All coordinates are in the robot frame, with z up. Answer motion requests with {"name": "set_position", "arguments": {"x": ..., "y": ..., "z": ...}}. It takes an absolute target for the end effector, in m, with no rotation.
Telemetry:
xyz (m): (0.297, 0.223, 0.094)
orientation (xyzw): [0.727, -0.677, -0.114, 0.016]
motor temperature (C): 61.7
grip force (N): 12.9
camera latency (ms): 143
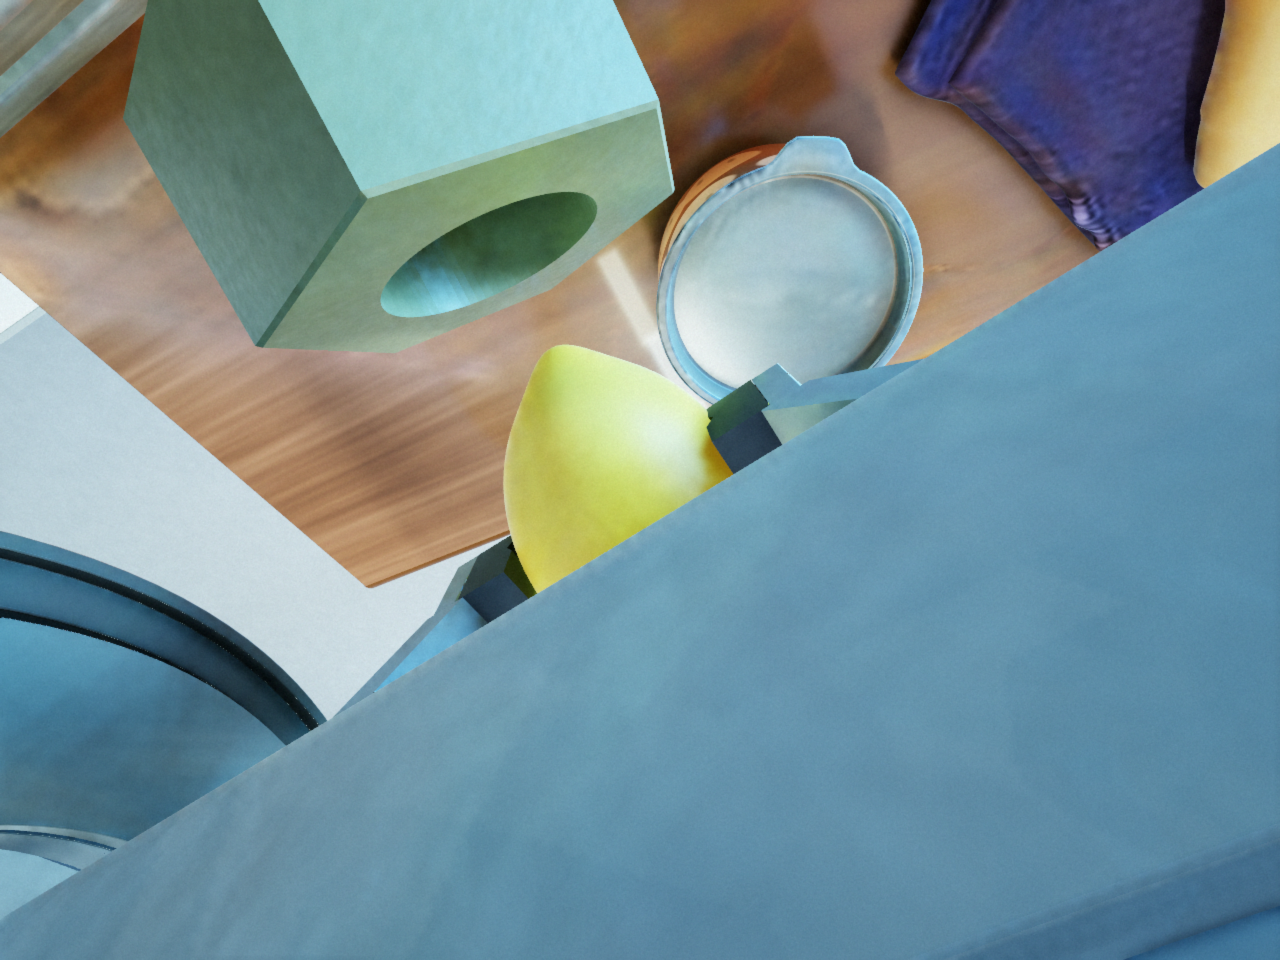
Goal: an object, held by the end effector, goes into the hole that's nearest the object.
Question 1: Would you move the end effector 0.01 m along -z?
{"name": "set_position", "arguments": {"x": 0.297, "y": 0.223, "z": 0.084}}
